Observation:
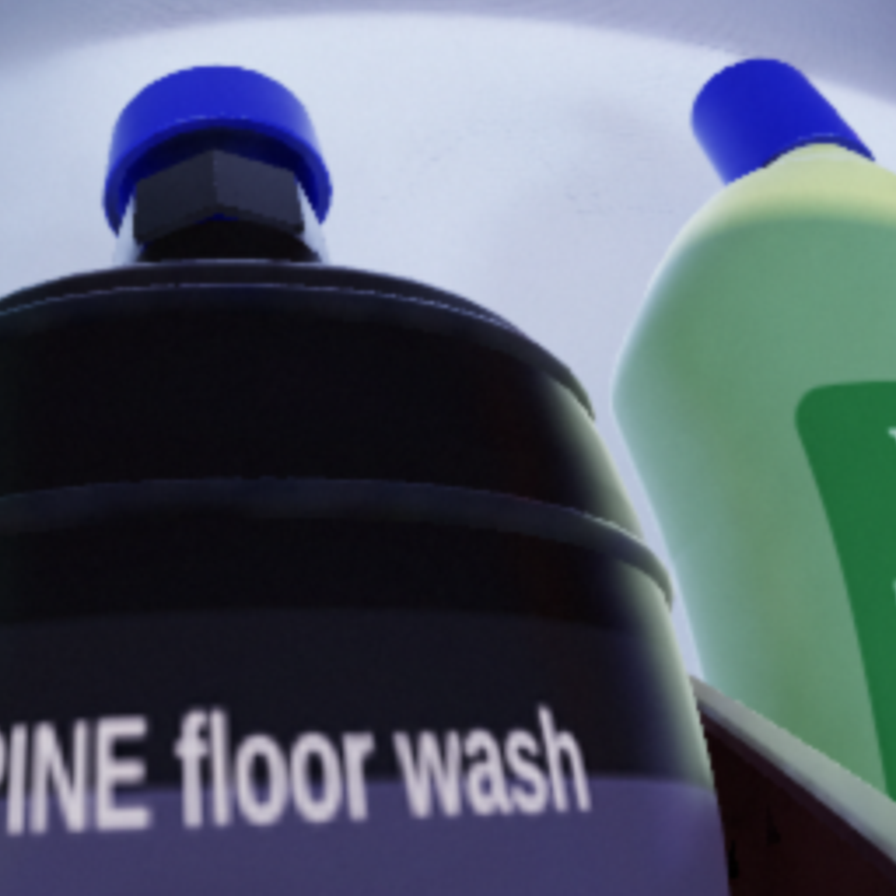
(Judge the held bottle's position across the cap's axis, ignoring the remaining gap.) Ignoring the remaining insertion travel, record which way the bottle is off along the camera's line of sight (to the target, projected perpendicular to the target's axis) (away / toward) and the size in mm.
Toward, 3.4 mm
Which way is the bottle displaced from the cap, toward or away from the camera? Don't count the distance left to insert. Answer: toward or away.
toward
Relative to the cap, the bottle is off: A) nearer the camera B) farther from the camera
A
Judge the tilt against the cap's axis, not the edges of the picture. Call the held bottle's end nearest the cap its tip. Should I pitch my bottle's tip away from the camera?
No.
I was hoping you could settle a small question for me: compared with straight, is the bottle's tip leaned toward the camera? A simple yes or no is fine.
No
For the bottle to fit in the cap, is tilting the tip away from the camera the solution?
No
